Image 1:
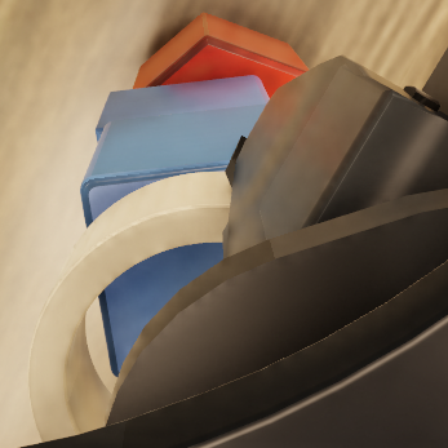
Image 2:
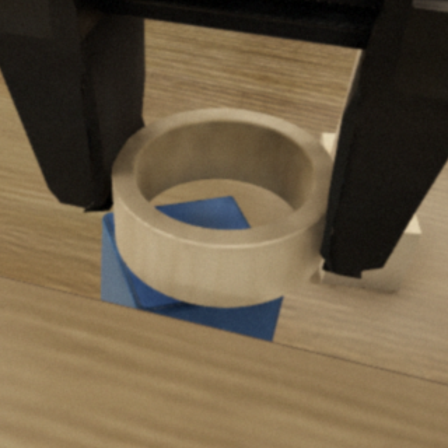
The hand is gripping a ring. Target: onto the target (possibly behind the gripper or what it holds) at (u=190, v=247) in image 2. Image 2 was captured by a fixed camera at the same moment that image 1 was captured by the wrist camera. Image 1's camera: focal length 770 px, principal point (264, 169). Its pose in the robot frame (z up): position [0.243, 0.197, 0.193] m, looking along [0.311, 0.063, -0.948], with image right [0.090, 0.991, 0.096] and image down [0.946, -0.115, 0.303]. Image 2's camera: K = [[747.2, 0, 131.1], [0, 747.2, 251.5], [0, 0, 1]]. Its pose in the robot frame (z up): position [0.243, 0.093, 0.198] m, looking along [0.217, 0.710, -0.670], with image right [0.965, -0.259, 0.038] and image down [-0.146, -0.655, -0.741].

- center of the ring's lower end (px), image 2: (219, 231)
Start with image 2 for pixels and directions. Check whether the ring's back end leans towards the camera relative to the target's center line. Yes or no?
yes
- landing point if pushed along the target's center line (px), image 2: (217, 244)
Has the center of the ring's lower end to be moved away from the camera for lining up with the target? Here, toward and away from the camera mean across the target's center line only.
no
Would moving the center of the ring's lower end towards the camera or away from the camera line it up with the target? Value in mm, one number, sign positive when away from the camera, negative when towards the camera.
-2
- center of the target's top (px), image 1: (208, 272)
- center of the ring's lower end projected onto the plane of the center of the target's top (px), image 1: (212, 311)
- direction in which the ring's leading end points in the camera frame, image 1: [-0.08, -0.23, 0.97]
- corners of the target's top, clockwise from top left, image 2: (99, 211), (233, 192), (290, 288), (137, 314)
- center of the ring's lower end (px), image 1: (213, 323)
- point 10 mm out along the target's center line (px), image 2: (195, 208)
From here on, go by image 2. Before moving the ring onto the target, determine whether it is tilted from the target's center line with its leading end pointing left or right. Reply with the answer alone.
right
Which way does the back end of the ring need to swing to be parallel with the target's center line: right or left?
right
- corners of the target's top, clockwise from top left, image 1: (74, 179), (313, 151), (328, 356), (110, 385)
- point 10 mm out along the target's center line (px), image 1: (210, 309)
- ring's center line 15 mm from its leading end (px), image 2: (223, 170)
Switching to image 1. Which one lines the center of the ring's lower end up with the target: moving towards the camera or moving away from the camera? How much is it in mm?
towards, 6 mm
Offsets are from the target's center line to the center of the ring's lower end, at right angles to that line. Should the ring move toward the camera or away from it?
toward
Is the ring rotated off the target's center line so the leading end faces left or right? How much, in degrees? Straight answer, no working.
right, 0.6°
